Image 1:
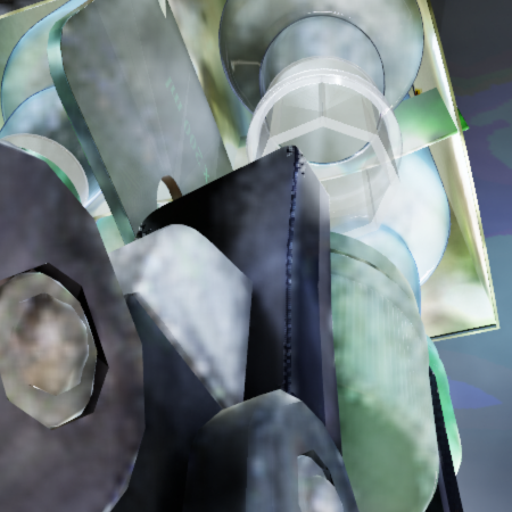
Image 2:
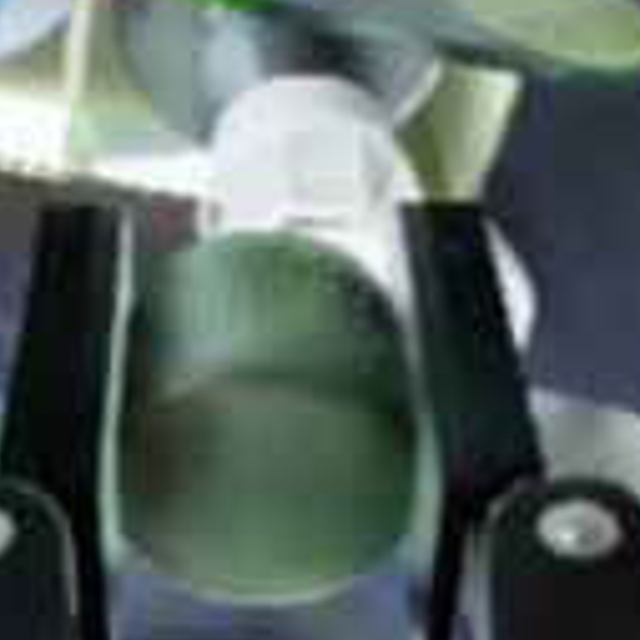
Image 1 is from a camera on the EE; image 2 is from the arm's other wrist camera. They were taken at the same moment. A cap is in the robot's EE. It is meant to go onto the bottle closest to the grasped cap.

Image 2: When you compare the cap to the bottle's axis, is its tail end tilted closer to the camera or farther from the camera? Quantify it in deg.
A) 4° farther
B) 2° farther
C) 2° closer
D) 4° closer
D

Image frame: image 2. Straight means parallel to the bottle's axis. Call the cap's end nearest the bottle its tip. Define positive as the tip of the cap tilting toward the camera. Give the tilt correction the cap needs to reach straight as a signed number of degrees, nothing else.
4

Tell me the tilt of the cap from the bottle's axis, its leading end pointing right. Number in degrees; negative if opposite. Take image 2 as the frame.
0

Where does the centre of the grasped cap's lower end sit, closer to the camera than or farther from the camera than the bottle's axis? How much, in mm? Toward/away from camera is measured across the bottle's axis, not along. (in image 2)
closer, 5.9 mm

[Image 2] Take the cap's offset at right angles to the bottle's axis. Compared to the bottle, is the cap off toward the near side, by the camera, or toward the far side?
Toward the near side, 5.9 mm.

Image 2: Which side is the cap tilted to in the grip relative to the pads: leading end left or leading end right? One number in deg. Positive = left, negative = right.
0

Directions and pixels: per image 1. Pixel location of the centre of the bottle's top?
(324, 185)

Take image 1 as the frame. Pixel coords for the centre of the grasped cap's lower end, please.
(311, 315)

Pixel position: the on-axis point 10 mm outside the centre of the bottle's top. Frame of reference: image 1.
(326, 225)

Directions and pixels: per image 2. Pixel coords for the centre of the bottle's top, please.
(316, 287)

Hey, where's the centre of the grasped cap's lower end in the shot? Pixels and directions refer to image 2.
(262, 350)

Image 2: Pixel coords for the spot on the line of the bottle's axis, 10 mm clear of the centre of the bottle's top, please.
(322, 349)

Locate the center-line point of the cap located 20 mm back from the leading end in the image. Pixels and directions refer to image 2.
(266, 495)

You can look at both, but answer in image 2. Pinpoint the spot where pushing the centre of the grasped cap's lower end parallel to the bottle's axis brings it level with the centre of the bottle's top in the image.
(257, 242)

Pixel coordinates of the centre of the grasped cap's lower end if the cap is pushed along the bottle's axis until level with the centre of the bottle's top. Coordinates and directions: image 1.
(311, 232)

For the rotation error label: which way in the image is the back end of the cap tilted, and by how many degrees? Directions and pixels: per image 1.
Left, 3°

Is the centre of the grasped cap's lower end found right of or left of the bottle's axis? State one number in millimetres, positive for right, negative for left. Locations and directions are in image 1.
-2.0

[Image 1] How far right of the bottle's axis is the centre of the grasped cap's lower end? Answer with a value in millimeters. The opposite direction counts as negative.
-2.0
